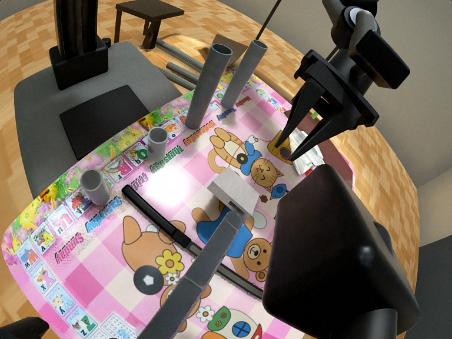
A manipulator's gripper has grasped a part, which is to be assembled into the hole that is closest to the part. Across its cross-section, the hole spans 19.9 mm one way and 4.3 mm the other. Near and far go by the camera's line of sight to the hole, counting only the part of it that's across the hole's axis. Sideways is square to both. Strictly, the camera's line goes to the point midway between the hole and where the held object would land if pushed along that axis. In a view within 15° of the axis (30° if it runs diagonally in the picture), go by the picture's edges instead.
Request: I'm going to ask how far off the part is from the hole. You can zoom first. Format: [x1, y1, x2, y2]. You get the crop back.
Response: [160, 190, 260, 290]
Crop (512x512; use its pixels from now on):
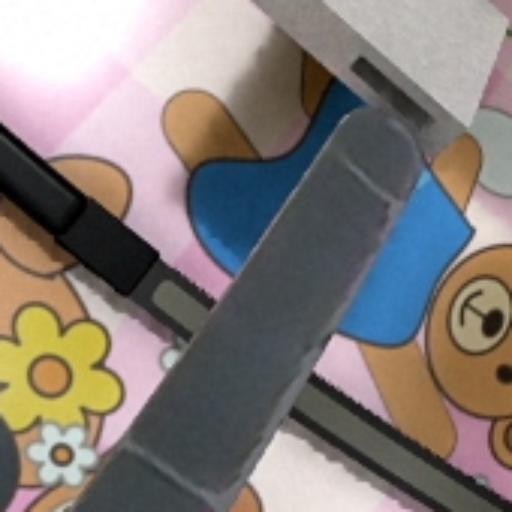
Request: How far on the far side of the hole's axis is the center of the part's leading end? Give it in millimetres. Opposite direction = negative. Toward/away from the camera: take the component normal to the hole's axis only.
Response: +5.8
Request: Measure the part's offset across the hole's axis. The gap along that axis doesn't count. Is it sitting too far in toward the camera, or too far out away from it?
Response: Too far out away from it
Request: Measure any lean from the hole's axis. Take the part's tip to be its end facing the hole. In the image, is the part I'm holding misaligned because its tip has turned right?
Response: Yes
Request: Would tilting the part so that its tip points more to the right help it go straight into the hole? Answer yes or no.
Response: no
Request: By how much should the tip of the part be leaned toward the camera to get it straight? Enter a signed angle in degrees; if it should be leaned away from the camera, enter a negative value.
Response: -13.8°
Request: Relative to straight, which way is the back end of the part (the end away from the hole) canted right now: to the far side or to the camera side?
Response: Far side
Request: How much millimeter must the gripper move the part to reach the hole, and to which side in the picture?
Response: 3.5 mm to the left
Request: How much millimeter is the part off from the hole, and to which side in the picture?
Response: 3.5 mm to the right
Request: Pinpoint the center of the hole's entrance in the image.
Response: (392, 94)
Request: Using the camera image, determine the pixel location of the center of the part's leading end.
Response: (396, 125)
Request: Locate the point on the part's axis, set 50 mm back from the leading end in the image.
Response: (281, 313)
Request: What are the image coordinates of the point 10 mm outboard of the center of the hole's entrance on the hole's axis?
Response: (378, 119)
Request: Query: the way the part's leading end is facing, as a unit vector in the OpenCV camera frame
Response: [0.42, -0.47, 0.78]
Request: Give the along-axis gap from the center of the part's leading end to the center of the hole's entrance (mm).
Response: 0.4 mm
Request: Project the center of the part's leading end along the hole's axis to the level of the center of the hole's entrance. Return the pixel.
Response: (396, 124)
